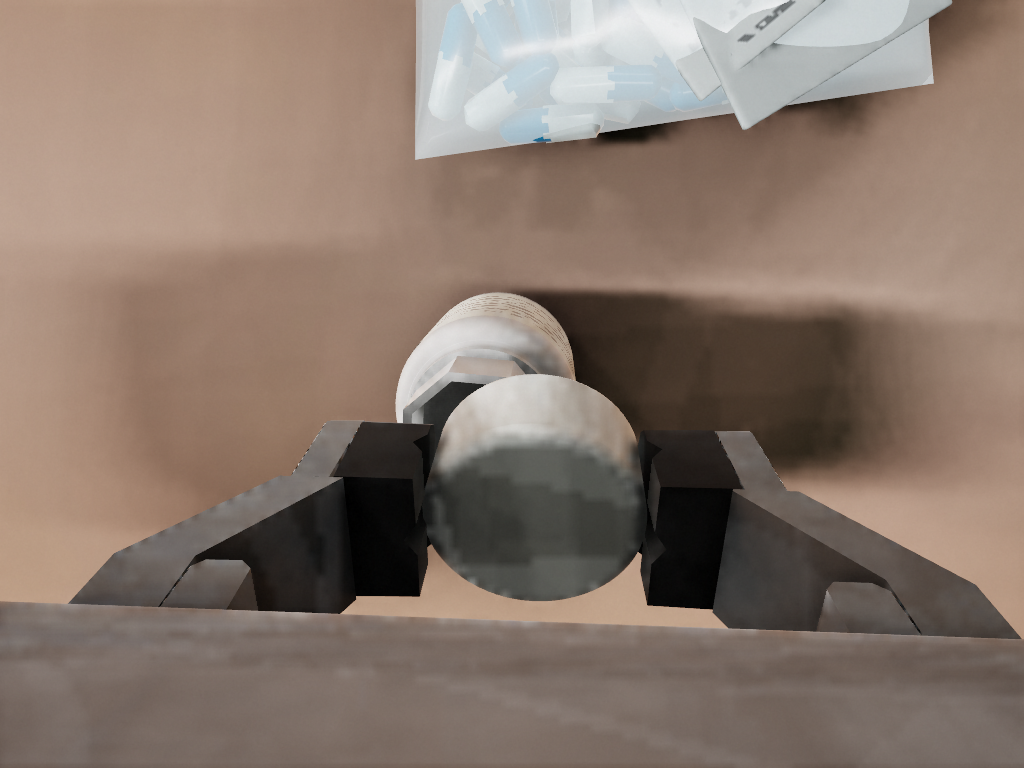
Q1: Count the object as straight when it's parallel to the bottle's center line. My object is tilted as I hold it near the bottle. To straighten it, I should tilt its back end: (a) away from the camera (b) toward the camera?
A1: b
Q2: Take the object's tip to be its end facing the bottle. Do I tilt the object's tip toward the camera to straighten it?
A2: No.
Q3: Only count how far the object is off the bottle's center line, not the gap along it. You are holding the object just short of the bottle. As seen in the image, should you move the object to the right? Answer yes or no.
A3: No
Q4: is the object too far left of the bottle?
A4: no
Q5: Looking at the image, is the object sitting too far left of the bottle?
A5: No
